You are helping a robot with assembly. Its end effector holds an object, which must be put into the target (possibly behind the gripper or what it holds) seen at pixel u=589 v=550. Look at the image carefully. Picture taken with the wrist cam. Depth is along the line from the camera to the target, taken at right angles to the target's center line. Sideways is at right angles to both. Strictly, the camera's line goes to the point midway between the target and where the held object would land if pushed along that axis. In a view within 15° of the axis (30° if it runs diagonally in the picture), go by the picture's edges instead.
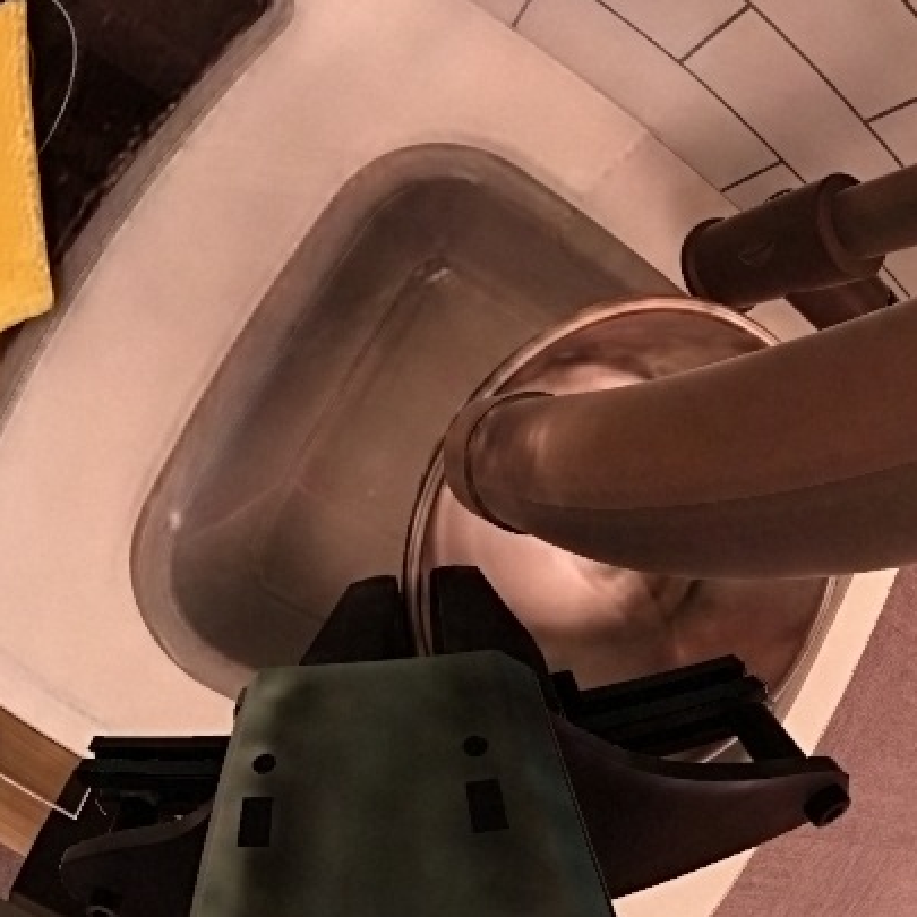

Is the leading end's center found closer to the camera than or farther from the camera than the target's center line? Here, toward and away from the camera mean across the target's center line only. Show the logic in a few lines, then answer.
Leading end at x=574, y=519, target at x=589, y=550
Gap along the axis ≈ 12.1 mm
Pushed straight in, it lands at x=557, y=514
Its miss has a component of 42.3 px closer to the camera
Scale that way ≈ 2.91 px/mm
Offset = 42.3 / 2.91 = 14.5 mm
Answer: closer
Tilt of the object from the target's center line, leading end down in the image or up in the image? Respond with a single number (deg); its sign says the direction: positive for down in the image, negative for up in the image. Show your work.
Leading end at x=574, y=519
10 mm back along its center line: x=589, y=528
If it were straight, that would be at x=589, y=525
The difference has a component of 2.7 px down in the image
At about 3.65 px/mm, that's 2.7 / 3.65 = 0.7 mm
Its tail end leans asin(0.7 / 10) = 4° that way, so its leading end points up in the image
Answer: -4
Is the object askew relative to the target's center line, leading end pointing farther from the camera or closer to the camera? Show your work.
Leading end at x=574, y=519
10 mm back along its center line: x=589, y=528
If it were straight, that would be at x=589, y=525
The difference has a component of 1.7 px farther from the camera
At about 3.26 px/mm, that's 1.7 / 3.26 = 0.5 mm
Its tail end leans asin(0.5 / 10) = 3° that way, so its leading end points closer to the camera
Answer: closer
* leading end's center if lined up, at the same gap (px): x=606, y=557
